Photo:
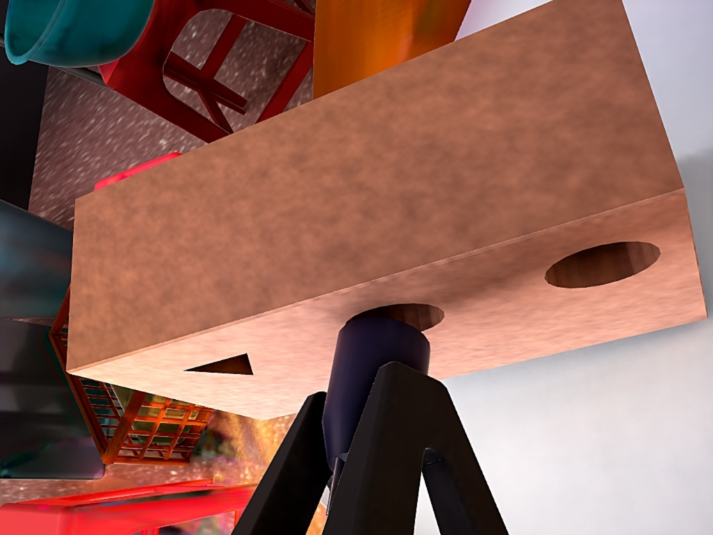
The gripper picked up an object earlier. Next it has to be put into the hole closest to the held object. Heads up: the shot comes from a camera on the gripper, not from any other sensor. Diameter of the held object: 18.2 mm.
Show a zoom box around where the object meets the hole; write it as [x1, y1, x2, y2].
[250, 190, 500, 440]
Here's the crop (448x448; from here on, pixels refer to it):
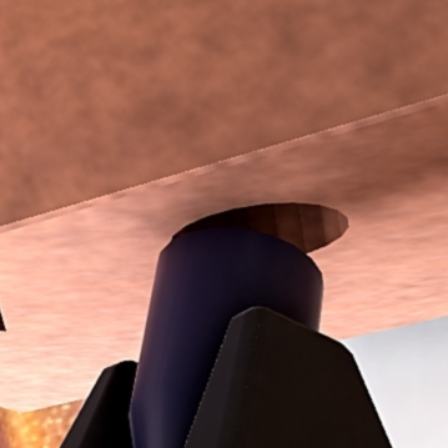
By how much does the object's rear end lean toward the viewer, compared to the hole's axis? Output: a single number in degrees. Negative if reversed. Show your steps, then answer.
If it were straight, the object would be seen about 73° from end-on
It's seen about 57° from end-on
Its rear end leans 73 - 57 = 16° toward the viewer, so its leading end points away from the viewer
Answer: 16
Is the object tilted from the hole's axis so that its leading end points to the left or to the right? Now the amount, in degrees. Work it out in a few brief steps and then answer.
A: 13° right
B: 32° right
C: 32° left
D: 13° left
Leading end at [239, 277]
10 mm back along its center line: [227, 357]
If it were straight, that would be at [251, 367]
The difference has a component of 21.7 px to the left
At about 9.54 px/mm, that's 21.7 / 9.54 = 2.3 mm
Its rear end leans asin(2.3 / 10) = 13° that way, so its leading end points to the right
Answer: A
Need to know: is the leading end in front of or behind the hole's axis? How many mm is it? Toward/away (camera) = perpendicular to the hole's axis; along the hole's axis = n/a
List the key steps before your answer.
Leading end at [239, 277], hole at [259, 236]
Gap along the axis ≈ 5.2 mm
Pushed straight in, it lands at [233, 232]
Its miss has a component of 7.1 px toward the viewer
Scale that way ≈ 2.94 px/mm
Offset = 7.1 / 2.94 = 2.4 mm
Answer: In front, 2.4 mm
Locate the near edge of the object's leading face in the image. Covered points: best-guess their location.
[238, 227]
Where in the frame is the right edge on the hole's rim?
[349, 224]
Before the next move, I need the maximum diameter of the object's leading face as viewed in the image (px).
167 px
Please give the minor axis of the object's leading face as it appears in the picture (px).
92 px
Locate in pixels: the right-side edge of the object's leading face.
[324, 282]
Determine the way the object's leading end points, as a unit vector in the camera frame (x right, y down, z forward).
[0.15, -0.77, 0.63]
